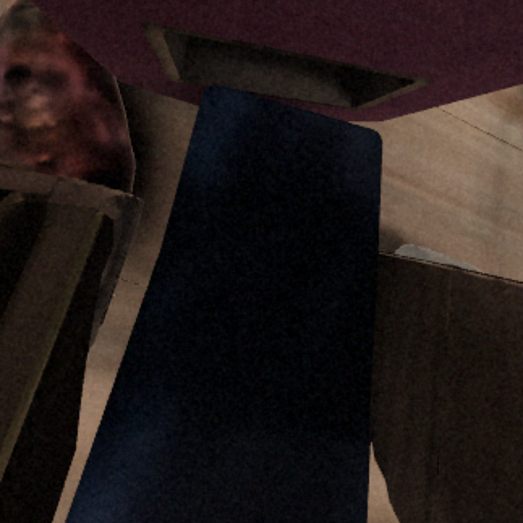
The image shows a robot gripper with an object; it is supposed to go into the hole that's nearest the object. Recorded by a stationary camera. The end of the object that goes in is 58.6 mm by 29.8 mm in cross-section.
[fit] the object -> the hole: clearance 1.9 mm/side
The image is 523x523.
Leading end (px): (288, 119)
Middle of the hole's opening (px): (286, 80)
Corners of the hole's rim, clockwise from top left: (160, 29), (419, 81), (353, 108), (180, 80)
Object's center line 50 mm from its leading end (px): (256, 279)
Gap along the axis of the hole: 7 mm
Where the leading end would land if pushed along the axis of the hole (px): (290, 99)
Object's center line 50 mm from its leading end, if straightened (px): (274, 275)
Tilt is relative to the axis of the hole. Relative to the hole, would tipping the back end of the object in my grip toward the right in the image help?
Yes
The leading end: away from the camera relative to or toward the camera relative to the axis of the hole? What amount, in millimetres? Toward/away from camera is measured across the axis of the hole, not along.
Away, 19 mm
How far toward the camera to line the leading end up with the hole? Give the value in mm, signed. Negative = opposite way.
19
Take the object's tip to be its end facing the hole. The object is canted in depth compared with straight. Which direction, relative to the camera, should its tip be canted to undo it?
Toward the camera
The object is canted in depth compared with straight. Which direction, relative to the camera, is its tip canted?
Away from the camera
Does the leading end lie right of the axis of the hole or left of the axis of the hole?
Right
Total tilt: 9 deg
